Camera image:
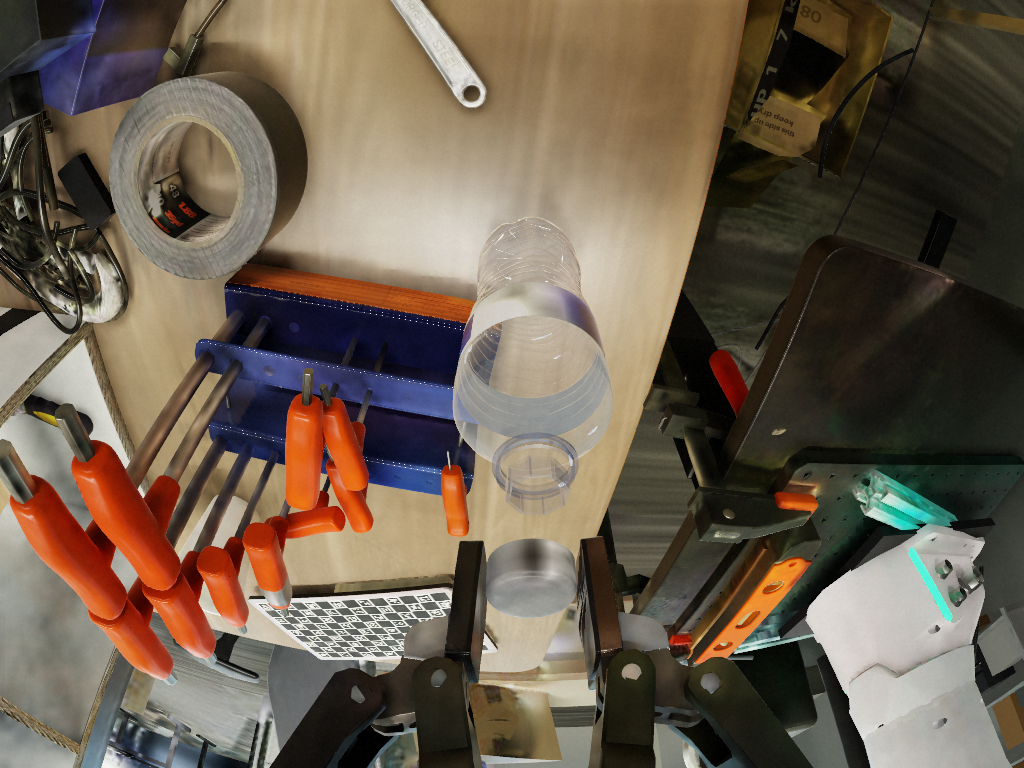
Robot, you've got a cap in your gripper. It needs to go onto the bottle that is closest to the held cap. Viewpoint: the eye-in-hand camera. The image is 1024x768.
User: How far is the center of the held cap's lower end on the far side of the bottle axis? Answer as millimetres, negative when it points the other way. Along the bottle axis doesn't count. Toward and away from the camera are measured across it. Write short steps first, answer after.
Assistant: Leading end at (531, 565), bottle at (537, 495)
Gap along the axis ≈ 25.9 mm
Pushed straight on, it lands at (528, 500)
Its miss has a component of 4.0 px away from the camera
Scale that way ≈ 1.95 px/mm
Offset = 4.0 / 1.95 = 2.1 mm
Answer: +2.1
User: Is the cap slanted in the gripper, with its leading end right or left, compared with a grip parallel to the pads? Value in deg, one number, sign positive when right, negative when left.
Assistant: +1
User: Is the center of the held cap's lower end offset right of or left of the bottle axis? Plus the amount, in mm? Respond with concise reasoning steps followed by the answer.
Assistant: Leading end at (531, 565), bottle at (537, 495)
Gap along the axis ≈ 25.9 mm
Pushed straight on, it lands at (528, 500)
Its miss has a component of 9.2 px left
Scale that way ≈ 3.03 px/mm
Offset = 9.2 / 3.03 = 3.0 mm
Answer: Left, 3.0 mm
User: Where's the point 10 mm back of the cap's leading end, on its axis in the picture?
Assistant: (531, 593)
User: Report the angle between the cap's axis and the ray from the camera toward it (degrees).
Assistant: 56°
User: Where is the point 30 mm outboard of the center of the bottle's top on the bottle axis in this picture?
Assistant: (541, 572)
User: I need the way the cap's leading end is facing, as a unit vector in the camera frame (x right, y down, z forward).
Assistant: [0.01, -0.58, 0.82]
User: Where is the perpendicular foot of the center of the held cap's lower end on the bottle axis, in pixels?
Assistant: (541, 561)
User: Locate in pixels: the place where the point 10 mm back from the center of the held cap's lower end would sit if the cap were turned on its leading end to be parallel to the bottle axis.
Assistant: (532, 593)
